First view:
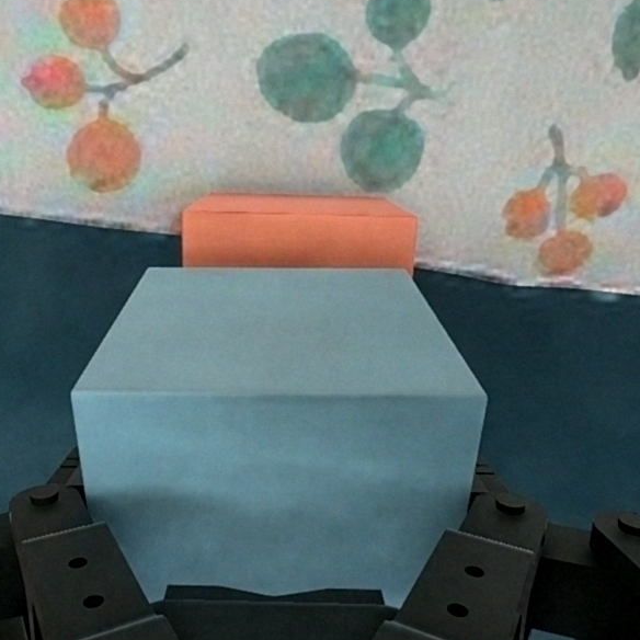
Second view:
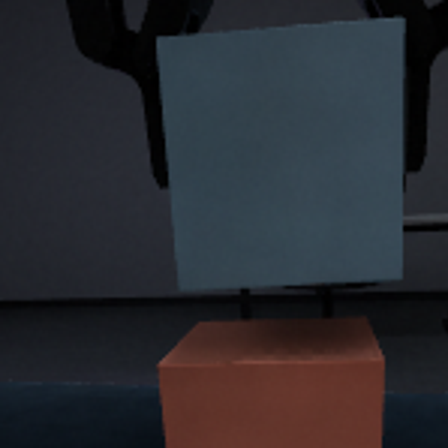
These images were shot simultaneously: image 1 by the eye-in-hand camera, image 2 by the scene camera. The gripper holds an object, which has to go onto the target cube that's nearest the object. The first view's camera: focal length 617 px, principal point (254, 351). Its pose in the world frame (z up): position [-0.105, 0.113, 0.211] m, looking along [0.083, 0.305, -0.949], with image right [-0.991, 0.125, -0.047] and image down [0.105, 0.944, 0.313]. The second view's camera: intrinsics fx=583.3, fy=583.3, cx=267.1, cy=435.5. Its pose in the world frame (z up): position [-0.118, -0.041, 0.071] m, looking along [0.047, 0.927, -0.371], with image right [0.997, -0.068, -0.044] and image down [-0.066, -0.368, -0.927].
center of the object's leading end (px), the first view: (274, 382)
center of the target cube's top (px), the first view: (294, 327)
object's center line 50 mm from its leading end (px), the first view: (273, 490)
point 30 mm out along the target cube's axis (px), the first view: (296, 358)
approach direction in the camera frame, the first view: [0.05, -0.31, 0.95]
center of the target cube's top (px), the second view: (276, 337)
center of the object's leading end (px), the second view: (291, 285)
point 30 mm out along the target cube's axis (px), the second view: (272, 249)
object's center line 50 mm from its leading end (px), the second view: (286, 136)
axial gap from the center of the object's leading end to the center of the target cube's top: 1.62 cm
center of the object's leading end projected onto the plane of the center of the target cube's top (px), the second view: (293, 329)
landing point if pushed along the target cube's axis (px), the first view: (275, 363)
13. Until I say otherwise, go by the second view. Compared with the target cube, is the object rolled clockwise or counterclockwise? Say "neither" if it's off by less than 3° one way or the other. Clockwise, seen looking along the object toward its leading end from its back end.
neither
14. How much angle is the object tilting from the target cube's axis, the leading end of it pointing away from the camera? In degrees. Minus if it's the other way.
-7
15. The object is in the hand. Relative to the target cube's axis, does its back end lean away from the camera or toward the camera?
away
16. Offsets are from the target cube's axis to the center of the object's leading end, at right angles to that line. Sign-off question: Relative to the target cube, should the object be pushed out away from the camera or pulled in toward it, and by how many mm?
In toward the camera, 11.9 mm
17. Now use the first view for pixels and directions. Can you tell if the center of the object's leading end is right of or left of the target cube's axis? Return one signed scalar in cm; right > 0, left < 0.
-0.61
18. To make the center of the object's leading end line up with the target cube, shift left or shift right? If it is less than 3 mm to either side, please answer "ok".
right
